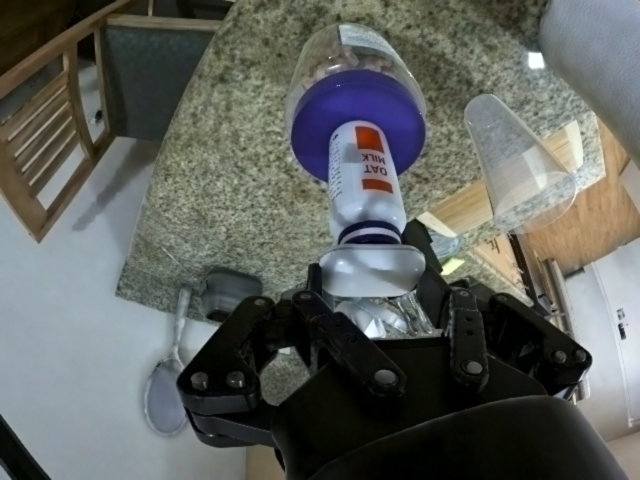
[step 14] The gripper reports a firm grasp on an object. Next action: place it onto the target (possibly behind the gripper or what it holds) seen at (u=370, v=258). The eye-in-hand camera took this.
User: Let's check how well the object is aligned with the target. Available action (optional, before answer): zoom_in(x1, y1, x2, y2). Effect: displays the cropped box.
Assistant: zoom_in(320, 220, 460, 360)
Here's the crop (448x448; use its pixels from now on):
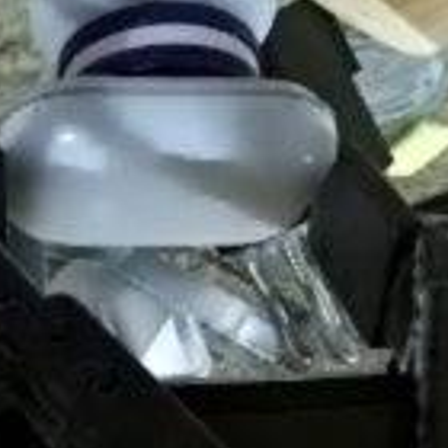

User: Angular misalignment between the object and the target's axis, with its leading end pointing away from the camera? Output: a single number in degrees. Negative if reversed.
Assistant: 0.7

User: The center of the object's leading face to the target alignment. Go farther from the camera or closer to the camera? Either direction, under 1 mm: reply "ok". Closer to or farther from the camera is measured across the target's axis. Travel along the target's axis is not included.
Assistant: farther

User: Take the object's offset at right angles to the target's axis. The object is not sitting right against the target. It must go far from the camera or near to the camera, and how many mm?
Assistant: Far from the camera, by 2.4 mm.

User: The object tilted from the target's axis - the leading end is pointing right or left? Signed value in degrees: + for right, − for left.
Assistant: 1.0

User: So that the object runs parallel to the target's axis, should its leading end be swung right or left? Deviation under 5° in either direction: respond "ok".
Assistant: ok

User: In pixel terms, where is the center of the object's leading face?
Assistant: (160, 122)

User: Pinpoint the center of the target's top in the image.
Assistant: (162, 122)

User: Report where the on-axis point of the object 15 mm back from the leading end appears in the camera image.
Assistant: (165, 196)

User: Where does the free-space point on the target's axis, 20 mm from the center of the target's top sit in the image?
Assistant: (171, 221)

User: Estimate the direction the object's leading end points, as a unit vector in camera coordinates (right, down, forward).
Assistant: [0.02, -0.83, 0.55]

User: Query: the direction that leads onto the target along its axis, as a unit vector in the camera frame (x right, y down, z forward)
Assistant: [0.00, -0.84, 0.54]

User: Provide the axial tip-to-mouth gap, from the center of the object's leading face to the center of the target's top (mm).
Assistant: 1.3 mm

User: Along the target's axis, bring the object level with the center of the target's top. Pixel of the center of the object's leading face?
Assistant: (159, 116)

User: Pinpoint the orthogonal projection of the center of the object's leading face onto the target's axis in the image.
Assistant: (163, 128)

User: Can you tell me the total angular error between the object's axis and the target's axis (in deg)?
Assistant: 1.3°
